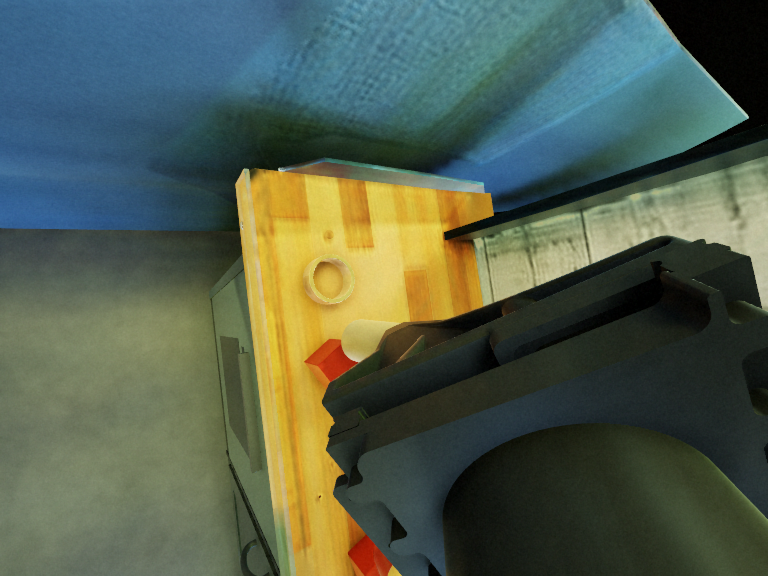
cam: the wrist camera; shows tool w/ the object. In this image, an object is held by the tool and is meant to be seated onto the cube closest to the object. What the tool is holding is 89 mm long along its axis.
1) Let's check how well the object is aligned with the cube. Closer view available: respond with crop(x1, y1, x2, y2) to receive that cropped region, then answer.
crop(260, 290, 460, 490)
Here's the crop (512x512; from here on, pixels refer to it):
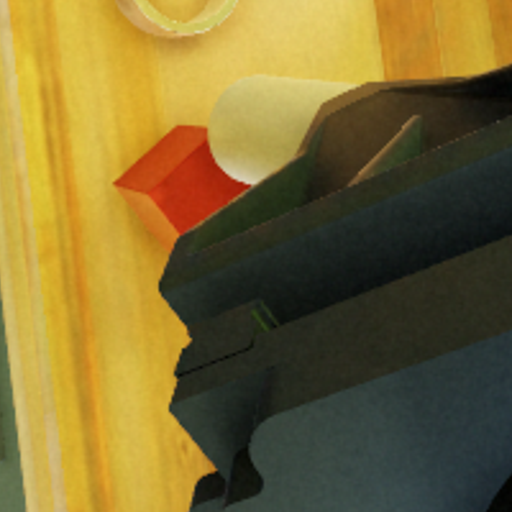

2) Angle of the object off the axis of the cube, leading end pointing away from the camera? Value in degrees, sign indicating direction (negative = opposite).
0.4

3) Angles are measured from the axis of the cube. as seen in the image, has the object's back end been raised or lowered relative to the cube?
it's been lowered.

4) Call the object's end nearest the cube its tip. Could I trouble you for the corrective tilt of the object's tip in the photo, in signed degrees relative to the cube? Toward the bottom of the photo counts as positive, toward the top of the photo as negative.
+4.2°

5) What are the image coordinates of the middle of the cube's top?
(213, 197)

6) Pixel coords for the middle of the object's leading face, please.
(255, 128)

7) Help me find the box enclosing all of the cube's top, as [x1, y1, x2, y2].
[147, 125, 274, 270]

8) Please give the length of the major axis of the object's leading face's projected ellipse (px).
108 px

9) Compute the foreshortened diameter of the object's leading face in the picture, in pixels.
93 px

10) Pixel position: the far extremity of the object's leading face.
(300, 135)

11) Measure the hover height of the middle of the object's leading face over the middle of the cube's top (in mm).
20.6 mm

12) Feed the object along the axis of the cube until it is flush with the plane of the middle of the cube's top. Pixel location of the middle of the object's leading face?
(221, 126)

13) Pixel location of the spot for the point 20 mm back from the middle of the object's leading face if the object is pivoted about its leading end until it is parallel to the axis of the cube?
(294, 130)

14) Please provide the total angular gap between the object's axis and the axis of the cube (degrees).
4.2°
